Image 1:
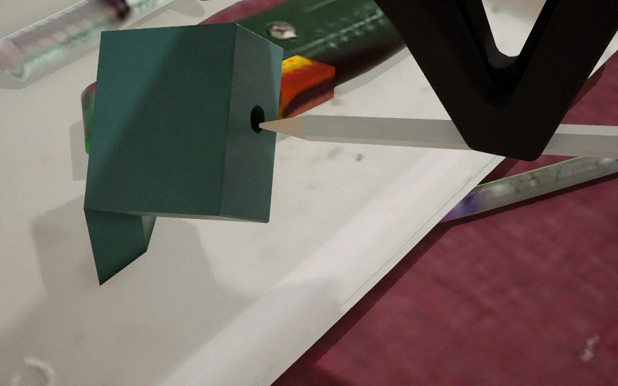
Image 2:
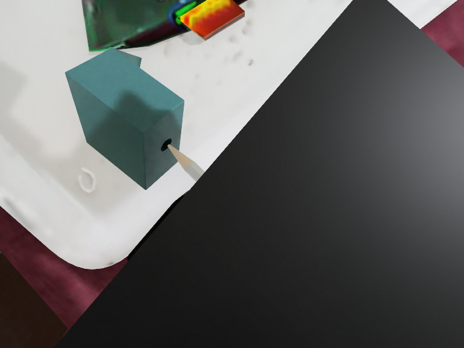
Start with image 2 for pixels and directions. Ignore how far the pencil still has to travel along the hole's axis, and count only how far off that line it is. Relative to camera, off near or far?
Far
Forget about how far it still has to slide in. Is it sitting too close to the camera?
No
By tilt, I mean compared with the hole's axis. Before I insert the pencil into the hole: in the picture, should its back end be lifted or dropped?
Lifted
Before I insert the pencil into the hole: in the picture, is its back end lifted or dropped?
Dropped
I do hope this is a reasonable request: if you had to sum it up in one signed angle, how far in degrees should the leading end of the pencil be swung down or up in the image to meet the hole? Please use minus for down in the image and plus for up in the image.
-7.0°
